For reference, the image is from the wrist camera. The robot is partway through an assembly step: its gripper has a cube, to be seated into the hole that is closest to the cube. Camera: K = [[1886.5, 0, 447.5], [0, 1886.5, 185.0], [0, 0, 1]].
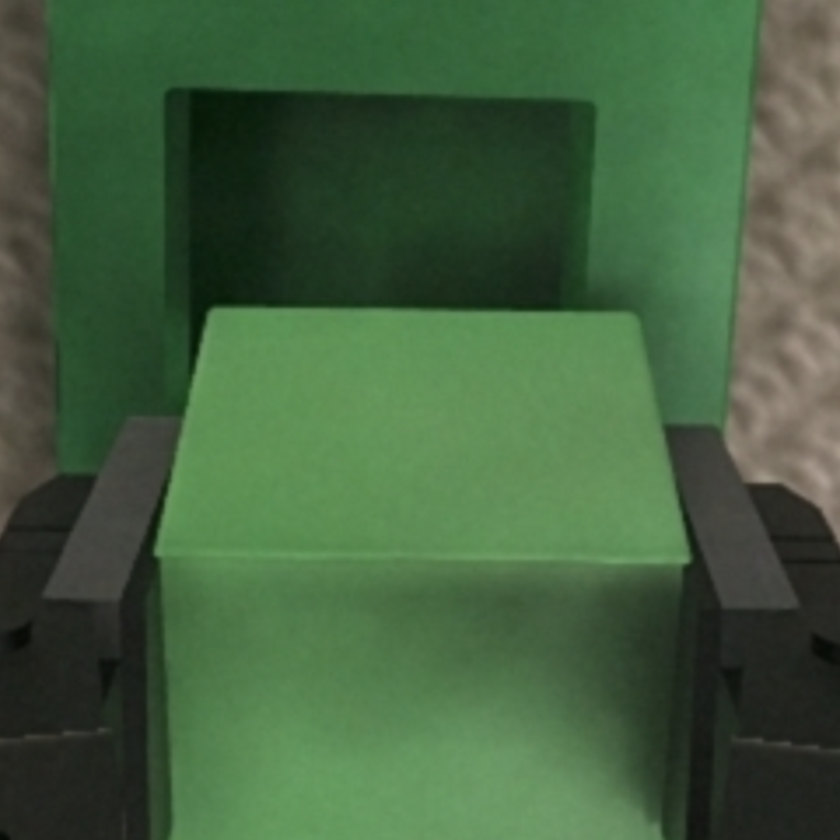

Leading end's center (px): (420, 488)
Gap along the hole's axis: 9 mm
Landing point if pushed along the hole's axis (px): (419, 445)
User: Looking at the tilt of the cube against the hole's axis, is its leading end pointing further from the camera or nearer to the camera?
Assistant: Nearer
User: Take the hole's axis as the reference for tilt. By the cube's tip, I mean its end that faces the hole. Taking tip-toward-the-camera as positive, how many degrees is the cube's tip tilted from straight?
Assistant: 7.5 degrees
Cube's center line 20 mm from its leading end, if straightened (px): (424, 602)
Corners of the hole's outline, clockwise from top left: (163, 87), (597, 100), (573, 494), (165, 485)
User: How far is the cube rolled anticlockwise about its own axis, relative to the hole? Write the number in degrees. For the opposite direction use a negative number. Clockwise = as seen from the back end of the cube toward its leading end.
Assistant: 1.1
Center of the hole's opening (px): (375, 298)
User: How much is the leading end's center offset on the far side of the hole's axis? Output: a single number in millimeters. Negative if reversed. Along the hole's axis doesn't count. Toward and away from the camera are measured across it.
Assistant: 14
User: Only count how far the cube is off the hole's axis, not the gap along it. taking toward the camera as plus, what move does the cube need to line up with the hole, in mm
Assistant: +14 mm
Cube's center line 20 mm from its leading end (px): (420, 631)
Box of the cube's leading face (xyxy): [207, 302, 639, 658]
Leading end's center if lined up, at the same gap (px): (374, 334)
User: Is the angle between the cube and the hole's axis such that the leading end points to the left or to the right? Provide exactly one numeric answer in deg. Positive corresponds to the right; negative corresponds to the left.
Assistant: 1.0
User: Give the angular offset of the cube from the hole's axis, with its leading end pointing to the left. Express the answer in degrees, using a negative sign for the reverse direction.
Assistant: -1.0
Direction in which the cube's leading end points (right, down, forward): [-0.01, -0.41, 0.91]
